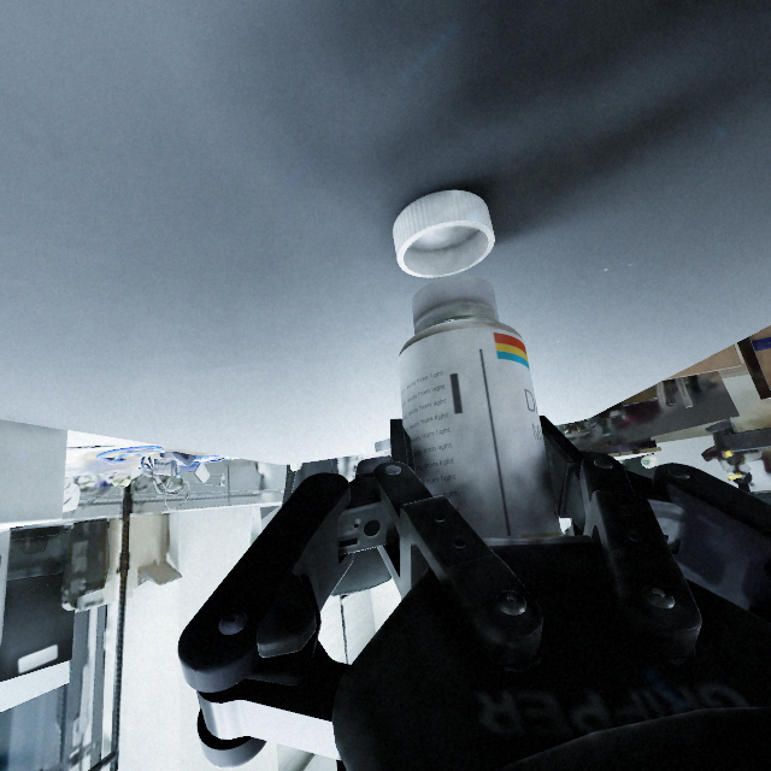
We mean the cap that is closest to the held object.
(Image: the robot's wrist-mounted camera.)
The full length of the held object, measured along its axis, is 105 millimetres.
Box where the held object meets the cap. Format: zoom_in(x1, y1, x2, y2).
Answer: zoom_in(200, 180, 660, 640)
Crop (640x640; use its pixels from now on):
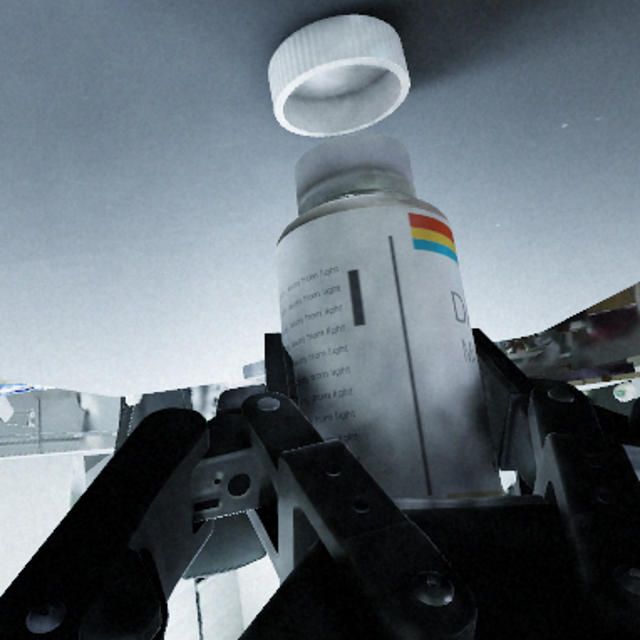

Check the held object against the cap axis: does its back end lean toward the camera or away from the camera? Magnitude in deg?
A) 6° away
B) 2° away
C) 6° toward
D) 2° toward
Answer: C

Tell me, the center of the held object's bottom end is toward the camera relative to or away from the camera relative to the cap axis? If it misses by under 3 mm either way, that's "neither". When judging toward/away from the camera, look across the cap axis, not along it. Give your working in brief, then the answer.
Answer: Leading end at (351, 167), cap at (341, 101)
Gap along the axis ≈ 15.8 mm
Pushed straight in, it lands at (342, 122)
Its miss has a component of 19.7 px away from the camera
Scale that way ≈ 1.7 px/mm
Offset = 19.7 / 1.7 = 11.6 mm
Answer: Away

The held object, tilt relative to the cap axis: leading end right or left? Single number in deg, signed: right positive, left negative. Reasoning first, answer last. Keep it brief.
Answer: Leading end at (351, 167)
50 mm back along its center line: (372, 324)
If it were straight, that would be at (381, 327)
The difference has a component of 8.5 px left
At about 3.64 px/mm, that's 8.5 / 3.64 = 2.3 mm
Its back end leans asin(2.3 / 50) = 3° that way, so its leading end points right
Answer: 3
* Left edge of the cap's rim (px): (283, 116)
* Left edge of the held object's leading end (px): (295, 178)
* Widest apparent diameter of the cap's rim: 122 px
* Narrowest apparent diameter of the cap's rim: 64 px
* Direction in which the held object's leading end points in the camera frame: [-0.06, -0.93, 0.35]
